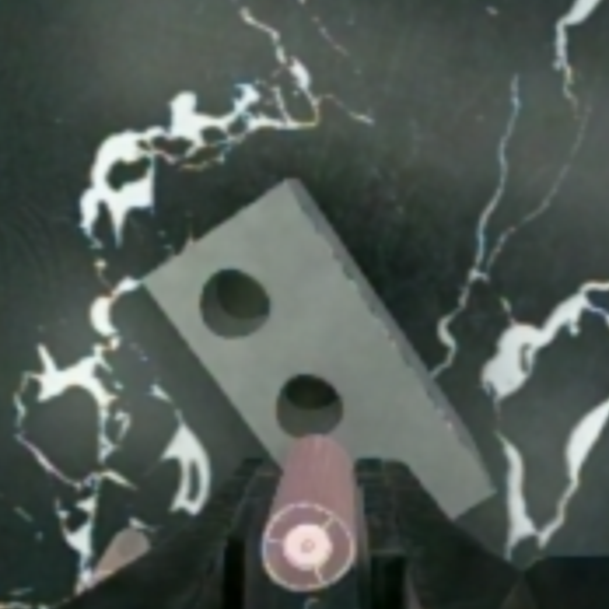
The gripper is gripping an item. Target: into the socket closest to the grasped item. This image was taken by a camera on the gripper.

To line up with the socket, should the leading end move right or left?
Left
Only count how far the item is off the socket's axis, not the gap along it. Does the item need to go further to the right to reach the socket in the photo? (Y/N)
N
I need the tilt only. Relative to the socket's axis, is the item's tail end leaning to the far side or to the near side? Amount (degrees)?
Near side, 4°
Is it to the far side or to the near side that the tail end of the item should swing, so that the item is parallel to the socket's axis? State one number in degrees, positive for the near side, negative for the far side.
-4
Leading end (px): (317, 467)
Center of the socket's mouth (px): (308, 407)
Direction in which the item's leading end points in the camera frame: [-0.05, -0.17, 0.98]
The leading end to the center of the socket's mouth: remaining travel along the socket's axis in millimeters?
Unclear from this far: roughly 20 to 39 mm. A closer look would help.
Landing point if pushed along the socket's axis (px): (323, 420)
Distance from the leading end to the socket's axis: 4.2 mm
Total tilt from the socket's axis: 4°
